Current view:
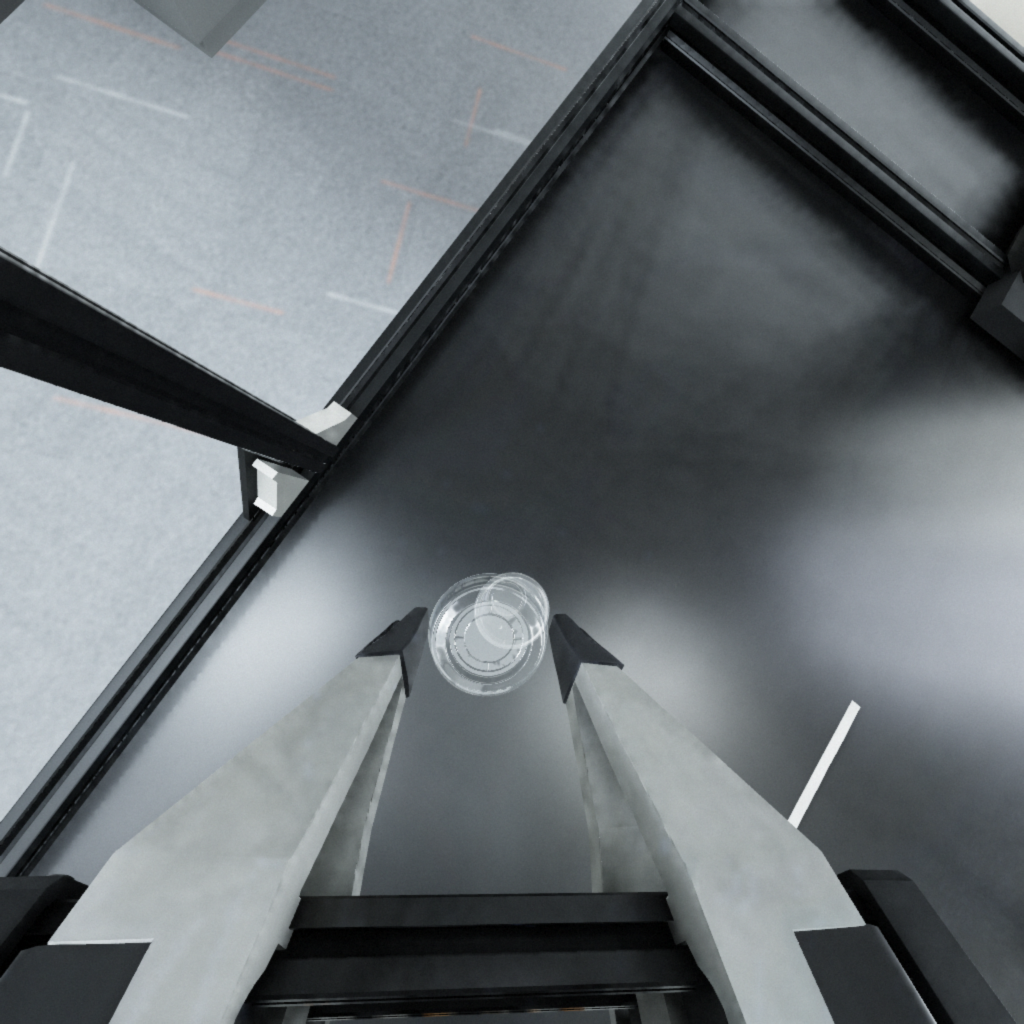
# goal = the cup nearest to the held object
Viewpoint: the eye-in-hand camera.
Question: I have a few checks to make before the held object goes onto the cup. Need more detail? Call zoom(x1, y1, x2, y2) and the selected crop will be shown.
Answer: zoom(330, 480, 580, 730)
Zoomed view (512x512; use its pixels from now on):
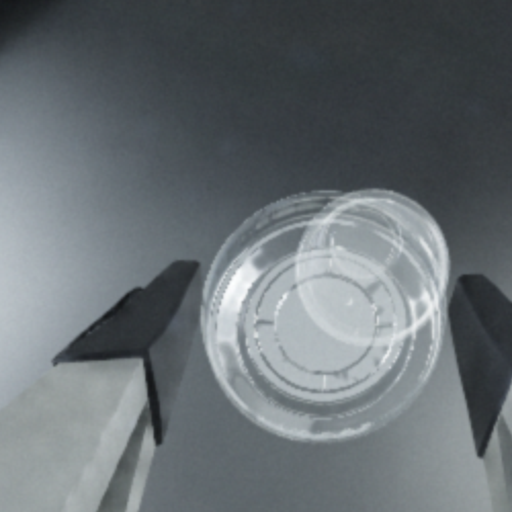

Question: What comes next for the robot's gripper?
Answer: Swing the held object's back end 7 degrees up in the image, pivoting on its leading end. Shift the held object 15.1 mm right and 6.3 mm down in the image. Then slide it straight on.
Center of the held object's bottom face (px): (325, 313)
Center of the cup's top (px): (373, 268)
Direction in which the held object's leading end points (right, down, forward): [-0.07, -0.07, 0.99]
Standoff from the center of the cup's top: 58.5 mm
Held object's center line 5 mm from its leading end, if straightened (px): (326, 321)
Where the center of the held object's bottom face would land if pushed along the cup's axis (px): (319, 246)
